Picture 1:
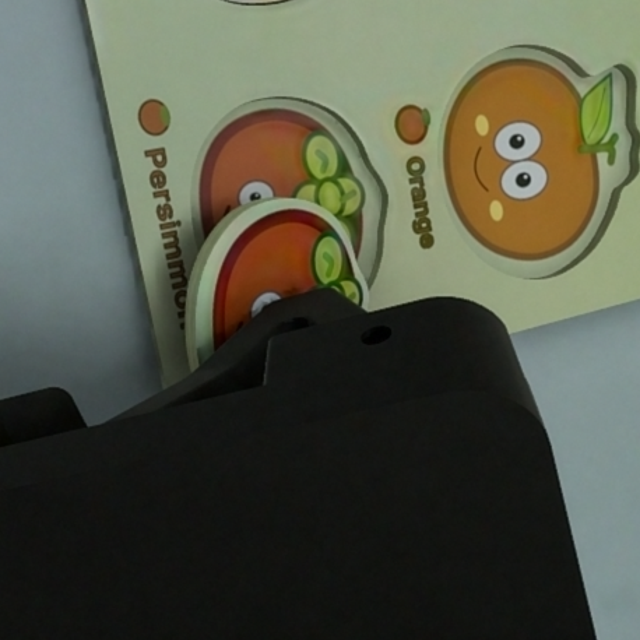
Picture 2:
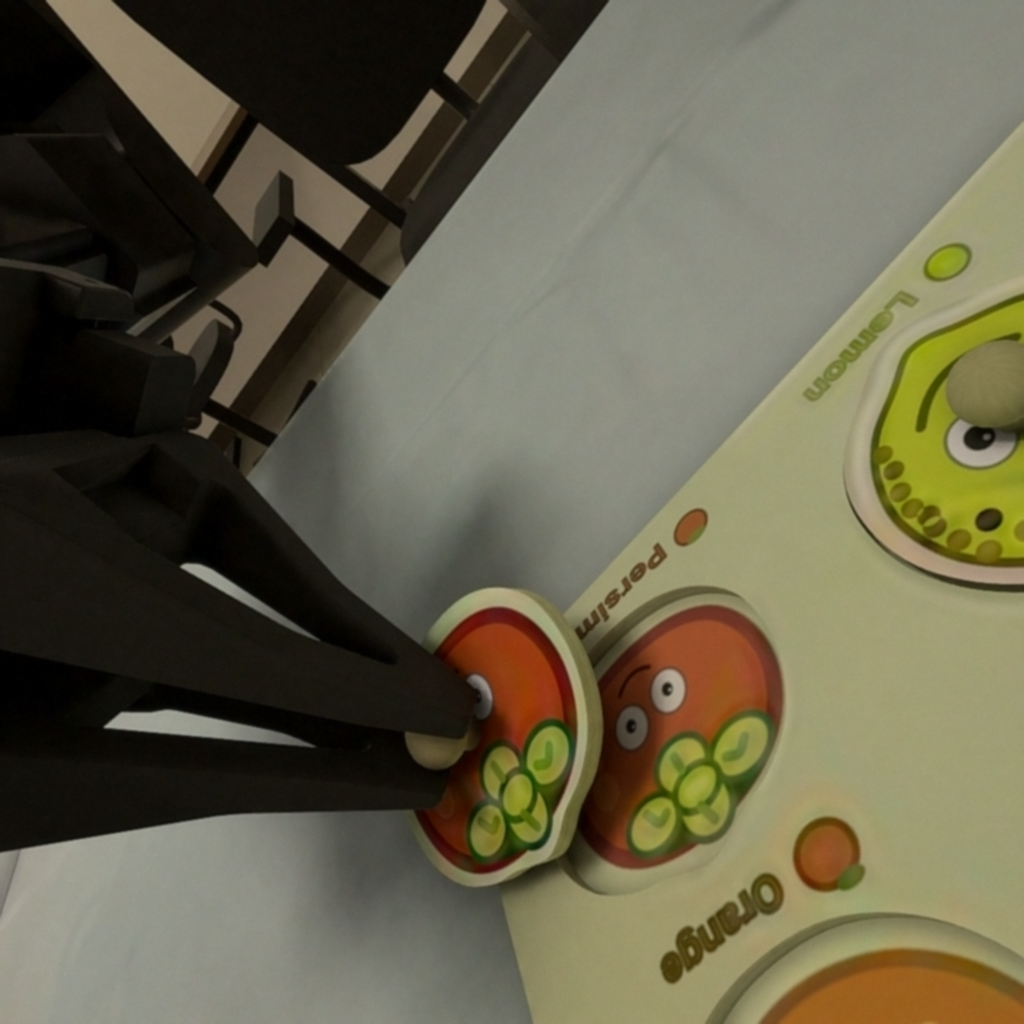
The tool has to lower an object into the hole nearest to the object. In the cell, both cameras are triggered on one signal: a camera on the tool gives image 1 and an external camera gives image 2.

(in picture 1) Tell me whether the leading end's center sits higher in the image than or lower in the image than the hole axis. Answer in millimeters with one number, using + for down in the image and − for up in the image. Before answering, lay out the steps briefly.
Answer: Leading end at (277, 318), hole at (289, 214)
Gap along the axis ≈ 13.5 mm
Pushed straight in, it lands at (259, 312)
Its miss has a component of 101.3 px down in the image
Scale that way ≈ 4.3 px/mm
Offset = 101.3 / 4.3 = 23.6 mm
Final answer: 23.6
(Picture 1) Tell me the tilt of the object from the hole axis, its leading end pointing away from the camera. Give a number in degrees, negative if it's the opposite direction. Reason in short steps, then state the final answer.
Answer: Leading end at (277, 318)
10 mm back along its center line: (307, 328)
If it were straight, that would be at (292, 324)
The difference has a component of 16.7 px away from the camera
At about 4.58 px/mm, that's 16.7 / 4.58 = 3.6 mm
Its back end leans asin(3.6 / 10) = 21° that way, so its leading end points toward the camera
Final answer: -21
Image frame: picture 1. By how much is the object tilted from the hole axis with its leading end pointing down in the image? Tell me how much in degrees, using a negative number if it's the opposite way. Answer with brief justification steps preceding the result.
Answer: Leading end at (277, 318)
10 mm back along its center line: (307, 328)
If it were straight, that would be at (292, 324)
The difference has a component of 2.6 px down in the image
At about 4.87 px/mm, that's 2.6 / 4.87 = 0.5 mm
Its back end leans asin(0.5 / 10) = 3° that way, so its leading end points up in the image
Final answer: -3
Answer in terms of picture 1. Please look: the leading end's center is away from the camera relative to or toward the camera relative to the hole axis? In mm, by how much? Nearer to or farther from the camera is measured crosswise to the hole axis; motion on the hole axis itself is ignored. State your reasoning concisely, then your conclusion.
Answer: Picture 1: leading end at (277, 318), hole at (289, 214)
Picture 2: leading end at (494, 733), hole at (646, 730)
Let g be the gap along the axis, d the offset away from picture 1's camera, and s the offset downward in picture 1
s ≈ 23.6 mm
In picture 1 it looks -3.8 mm out along the axis: 0.33 g + 0.93 d - 0.18 s = -3.8
In picture 2 it looks 24.4 mm out along the axis: 0.7 g - 0.46 d + 0.55 s = 24.4
Solving: g = 13.5 mm, d = -4.3 mm
Final answer: 4.3 mm toward
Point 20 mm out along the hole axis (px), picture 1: (320, 212)
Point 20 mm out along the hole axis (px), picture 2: (562, 692)
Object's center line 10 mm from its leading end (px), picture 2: (452, 738)
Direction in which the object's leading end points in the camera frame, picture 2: [0.71, 0.10, 0.69]
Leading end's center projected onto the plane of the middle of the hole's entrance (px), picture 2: (548, 754)
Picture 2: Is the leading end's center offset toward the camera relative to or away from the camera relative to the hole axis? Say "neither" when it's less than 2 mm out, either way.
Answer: Away
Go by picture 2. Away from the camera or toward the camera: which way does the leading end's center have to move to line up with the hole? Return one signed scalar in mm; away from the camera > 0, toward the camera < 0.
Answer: -21.5
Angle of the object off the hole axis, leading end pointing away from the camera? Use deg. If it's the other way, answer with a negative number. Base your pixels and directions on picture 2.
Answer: 11
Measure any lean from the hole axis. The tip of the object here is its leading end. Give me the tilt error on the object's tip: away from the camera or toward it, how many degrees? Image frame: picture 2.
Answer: Away from the camera, 11°
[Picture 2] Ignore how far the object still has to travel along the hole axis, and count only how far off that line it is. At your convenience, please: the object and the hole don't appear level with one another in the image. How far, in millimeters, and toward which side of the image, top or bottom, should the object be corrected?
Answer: Toward the top, 10.6 mm
